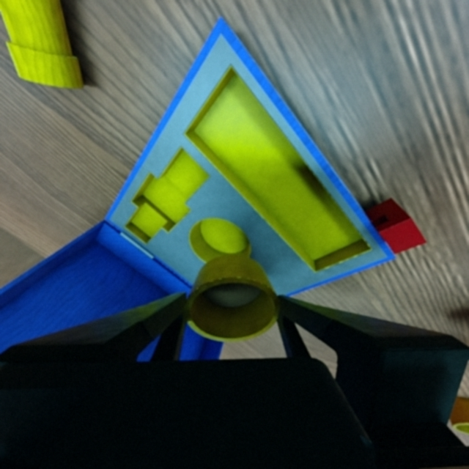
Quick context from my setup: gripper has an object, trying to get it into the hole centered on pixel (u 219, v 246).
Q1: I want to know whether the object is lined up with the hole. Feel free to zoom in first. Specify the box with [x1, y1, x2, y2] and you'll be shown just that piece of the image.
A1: [170, 160, 350, 340]
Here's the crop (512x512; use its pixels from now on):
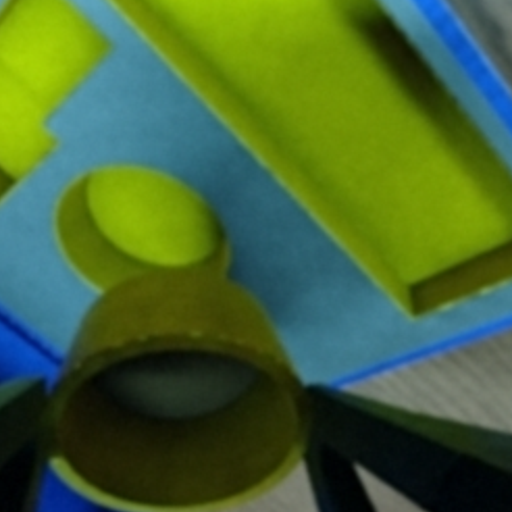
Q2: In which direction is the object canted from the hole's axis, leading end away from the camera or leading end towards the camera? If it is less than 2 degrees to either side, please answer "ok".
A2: Away
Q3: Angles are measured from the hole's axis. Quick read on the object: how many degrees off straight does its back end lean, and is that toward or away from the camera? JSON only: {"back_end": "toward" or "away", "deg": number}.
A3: {"back_end": "toward", "deg": 10.6}
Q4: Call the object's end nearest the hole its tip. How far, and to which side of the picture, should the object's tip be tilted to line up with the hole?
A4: 13.1° to the right
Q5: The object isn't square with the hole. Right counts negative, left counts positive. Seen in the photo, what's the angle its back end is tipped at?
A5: -13.1°
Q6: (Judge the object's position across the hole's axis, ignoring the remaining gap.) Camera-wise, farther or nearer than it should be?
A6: Nearer
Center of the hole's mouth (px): x=139, y=245
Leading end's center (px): x=175, y=348
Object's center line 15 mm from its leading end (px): x=176, y=395
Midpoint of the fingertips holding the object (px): x=177, y=406
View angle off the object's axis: 44.3 degrees
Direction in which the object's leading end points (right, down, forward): [-0.04, -0.50, 0.86]
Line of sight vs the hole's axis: 43.4 degrees
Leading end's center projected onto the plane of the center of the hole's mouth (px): x=206, y=249
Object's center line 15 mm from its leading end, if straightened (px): x=159, y=398
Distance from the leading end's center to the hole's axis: 22.0 mm
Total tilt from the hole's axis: 16.8 degrees
